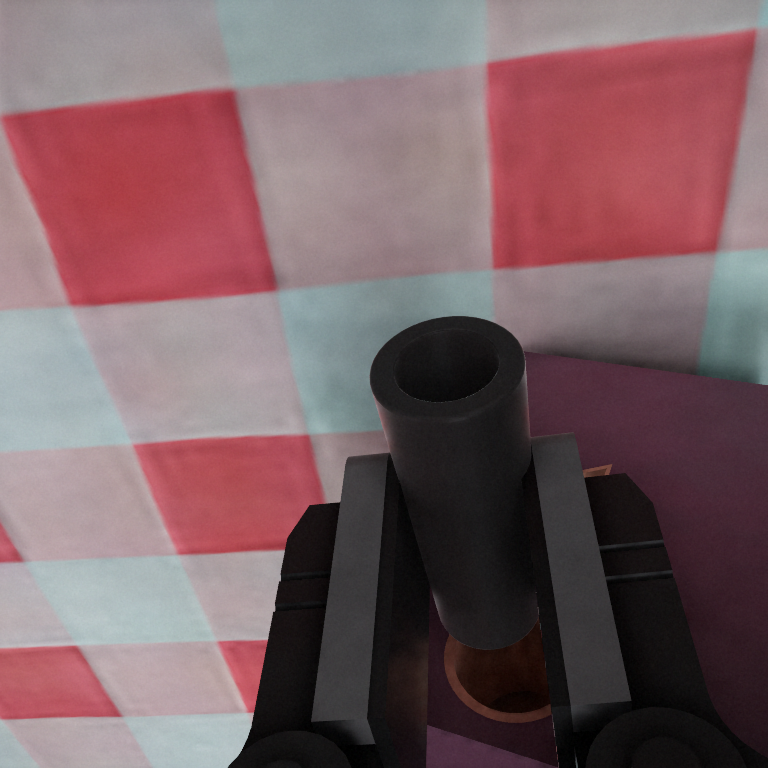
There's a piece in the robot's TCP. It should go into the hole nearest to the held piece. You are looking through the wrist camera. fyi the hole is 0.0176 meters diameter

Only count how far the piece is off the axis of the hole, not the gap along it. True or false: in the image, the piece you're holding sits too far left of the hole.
True

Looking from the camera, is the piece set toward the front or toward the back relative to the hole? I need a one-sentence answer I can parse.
It is set toward the back.

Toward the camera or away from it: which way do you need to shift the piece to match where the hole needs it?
Toward
